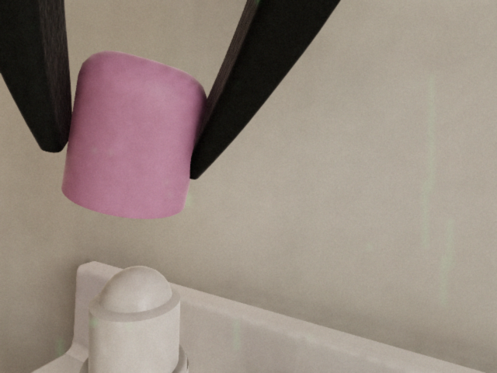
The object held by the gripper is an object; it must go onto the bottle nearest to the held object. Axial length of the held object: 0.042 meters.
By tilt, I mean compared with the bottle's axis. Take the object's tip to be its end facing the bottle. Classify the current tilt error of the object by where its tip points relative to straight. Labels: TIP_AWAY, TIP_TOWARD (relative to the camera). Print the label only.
TIP_AWAY
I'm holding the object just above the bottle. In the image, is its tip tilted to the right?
No
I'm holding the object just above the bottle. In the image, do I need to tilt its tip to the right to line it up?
Yes
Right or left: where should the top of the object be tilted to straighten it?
left
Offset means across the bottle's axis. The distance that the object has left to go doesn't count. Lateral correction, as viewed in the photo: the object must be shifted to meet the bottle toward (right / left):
Right
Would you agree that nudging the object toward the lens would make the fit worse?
Yes
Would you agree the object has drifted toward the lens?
Yes
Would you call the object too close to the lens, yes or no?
Yes
